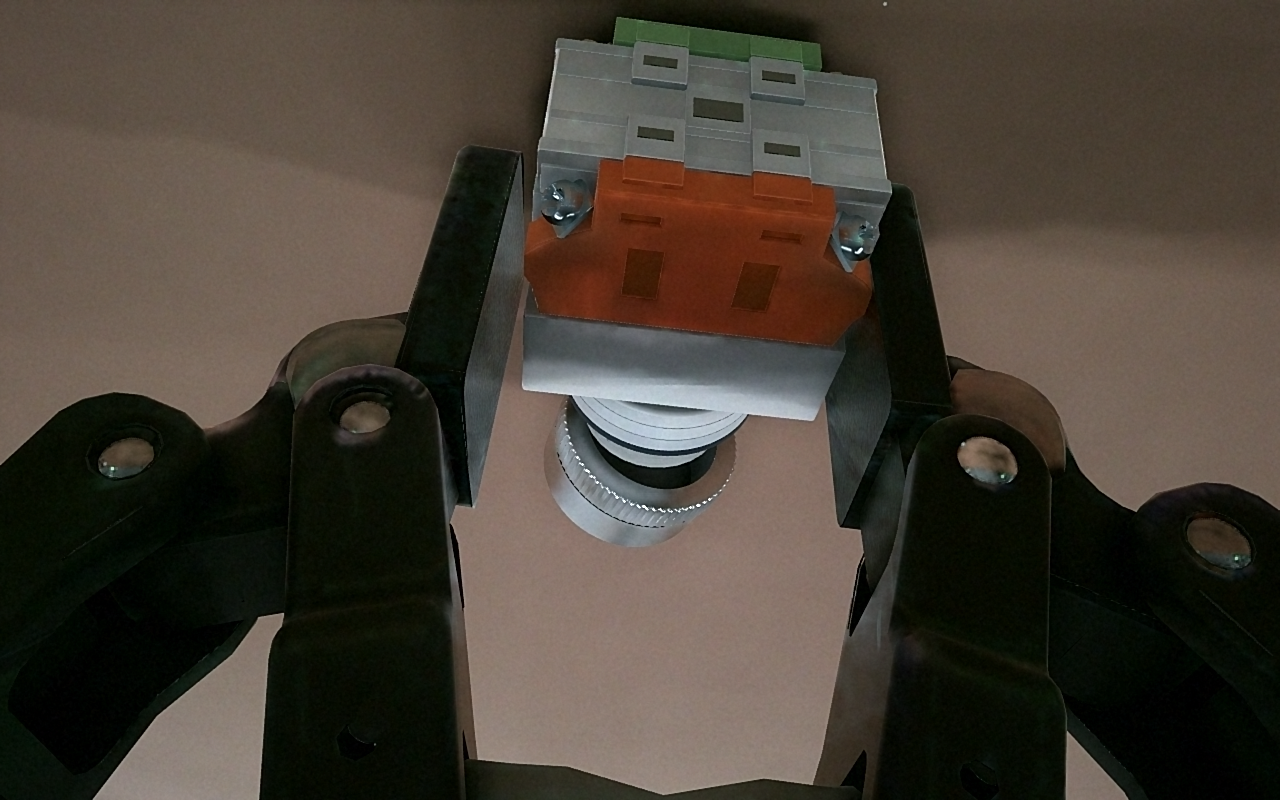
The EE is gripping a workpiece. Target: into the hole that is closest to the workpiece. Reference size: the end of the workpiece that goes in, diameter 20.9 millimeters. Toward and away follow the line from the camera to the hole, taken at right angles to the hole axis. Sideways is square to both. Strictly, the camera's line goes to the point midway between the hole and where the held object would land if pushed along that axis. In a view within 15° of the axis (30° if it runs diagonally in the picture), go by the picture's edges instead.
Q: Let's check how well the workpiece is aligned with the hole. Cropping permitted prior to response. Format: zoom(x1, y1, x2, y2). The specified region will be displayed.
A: zoom(340, 0, 1030, 690)
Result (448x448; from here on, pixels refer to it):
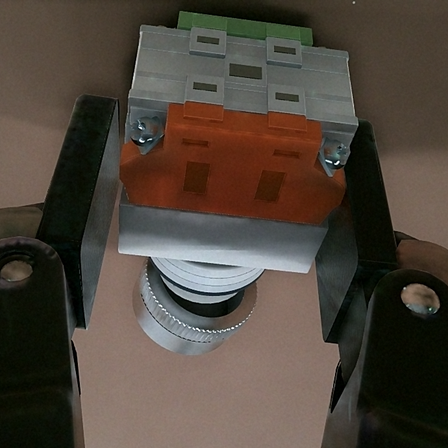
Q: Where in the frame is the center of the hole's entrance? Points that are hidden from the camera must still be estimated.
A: (203, 277)
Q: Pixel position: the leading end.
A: (203, 265)
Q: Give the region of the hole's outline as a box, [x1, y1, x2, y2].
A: [160, 240, 244, 317]
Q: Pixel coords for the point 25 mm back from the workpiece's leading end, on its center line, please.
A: (218, 194)
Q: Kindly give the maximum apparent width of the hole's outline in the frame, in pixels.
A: 90
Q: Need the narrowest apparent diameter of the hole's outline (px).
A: 70
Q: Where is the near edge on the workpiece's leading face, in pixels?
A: (181, 298)
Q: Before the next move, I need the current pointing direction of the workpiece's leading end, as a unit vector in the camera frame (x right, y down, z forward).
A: [-0.11, 0.57, 0.81]
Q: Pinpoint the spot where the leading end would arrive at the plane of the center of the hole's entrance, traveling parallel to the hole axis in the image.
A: (196, 275)
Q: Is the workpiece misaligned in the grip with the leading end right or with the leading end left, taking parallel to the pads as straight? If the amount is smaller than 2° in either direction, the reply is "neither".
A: Left
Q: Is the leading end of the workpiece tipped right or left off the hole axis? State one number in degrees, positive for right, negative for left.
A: 12
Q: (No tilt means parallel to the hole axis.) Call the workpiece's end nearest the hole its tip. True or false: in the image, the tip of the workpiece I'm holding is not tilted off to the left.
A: True
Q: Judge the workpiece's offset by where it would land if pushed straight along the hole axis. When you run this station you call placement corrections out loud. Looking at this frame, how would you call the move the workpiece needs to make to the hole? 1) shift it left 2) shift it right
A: 2
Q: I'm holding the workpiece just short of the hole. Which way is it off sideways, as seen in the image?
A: Left.
